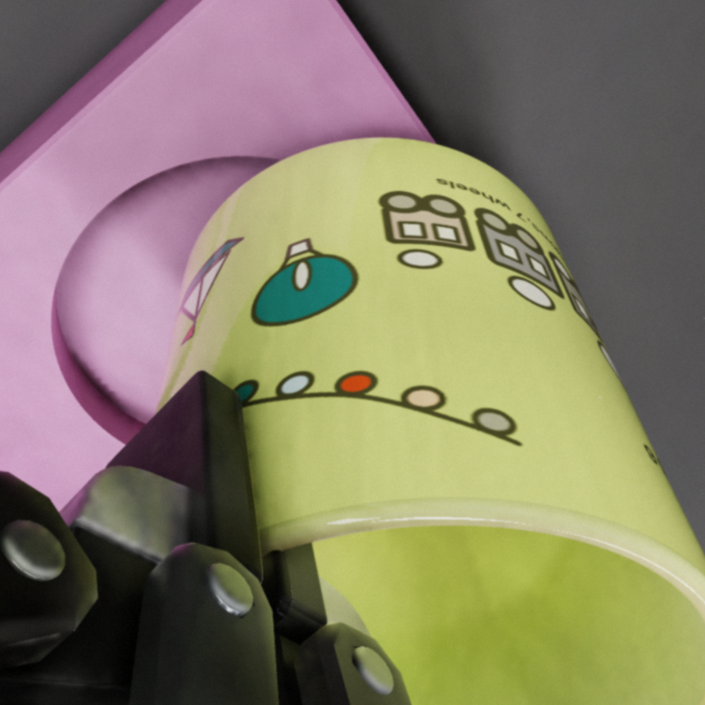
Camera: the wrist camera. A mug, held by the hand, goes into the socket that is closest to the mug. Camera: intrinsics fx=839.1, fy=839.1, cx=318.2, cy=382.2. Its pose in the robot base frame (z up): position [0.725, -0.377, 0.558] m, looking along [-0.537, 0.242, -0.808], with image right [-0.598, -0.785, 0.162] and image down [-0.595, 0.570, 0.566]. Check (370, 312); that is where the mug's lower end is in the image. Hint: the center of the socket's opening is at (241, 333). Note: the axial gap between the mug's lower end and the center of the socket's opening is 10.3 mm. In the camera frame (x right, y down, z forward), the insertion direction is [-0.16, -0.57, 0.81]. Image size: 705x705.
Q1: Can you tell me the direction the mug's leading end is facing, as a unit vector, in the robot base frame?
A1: [-0.02, -0.17, -0.99]
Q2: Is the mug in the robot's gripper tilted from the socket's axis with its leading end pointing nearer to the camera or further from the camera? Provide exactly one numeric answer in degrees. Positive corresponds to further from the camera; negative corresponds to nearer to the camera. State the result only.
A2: -3
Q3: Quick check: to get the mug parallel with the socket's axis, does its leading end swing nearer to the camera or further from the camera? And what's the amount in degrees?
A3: Further, 3°
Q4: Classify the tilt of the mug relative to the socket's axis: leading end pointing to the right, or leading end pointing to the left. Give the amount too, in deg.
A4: Right, 9°
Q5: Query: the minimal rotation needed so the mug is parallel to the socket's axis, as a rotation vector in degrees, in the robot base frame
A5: [10, -1, 0]
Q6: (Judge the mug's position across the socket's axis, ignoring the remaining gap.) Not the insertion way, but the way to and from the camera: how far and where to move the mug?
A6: 1.9 mm farther from the camera
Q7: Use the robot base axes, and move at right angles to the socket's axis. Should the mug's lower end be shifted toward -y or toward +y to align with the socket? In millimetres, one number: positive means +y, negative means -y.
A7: 28.1
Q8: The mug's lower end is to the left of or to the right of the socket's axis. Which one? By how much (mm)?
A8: Right, 29.9 mm
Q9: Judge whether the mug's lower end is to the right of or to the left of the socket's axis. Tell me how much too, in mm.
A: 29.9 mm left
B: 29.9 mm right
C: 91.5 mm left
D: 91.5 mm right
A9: B
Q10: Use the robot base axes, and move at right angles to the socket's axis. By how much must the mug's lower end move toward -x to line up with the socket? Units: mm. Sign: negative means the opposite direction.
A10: -10.4
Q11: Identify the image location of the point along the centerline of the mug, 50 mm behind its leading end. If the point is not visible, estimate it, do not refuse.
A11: (389, 475)
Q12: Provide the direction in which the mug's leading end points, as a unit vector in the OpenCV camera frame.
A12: [-0.02, -0.64, 0.77]
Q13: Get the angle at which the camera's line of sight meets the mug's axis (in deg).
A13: 35°
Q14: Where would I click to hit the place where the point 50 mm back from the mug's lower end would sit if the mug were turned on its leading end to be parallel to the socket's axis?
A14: (431, 454)
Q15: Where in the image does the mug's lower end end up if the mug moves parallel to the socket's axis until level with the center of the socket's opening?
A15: (361, 290)
